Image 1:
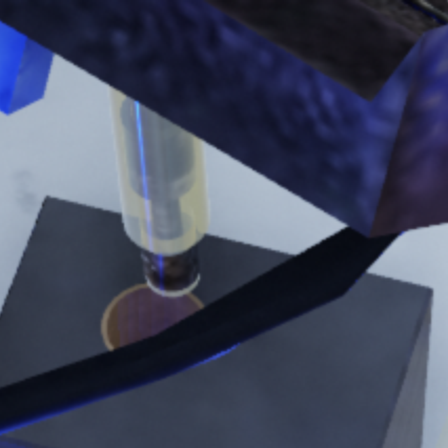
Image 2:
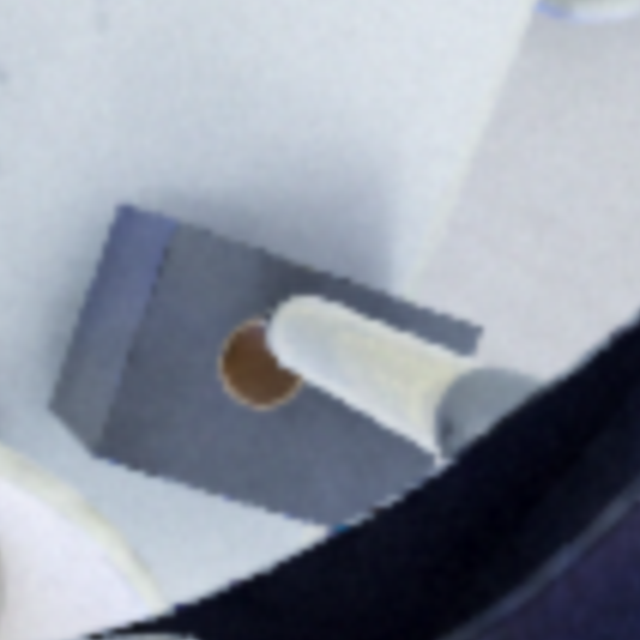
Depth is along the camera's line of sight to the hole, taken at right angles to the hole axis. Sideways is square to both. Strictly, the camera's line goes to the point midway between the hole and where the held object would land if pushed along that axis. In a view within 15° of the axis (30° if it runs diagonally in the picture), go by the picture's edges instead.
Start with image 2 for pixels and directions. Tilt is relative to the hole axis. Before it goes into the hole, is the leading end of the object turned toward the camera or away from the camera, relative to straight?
away
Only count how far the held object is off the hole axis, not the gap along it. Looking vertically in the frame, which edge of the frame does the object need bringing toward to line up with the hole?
The bottom edge
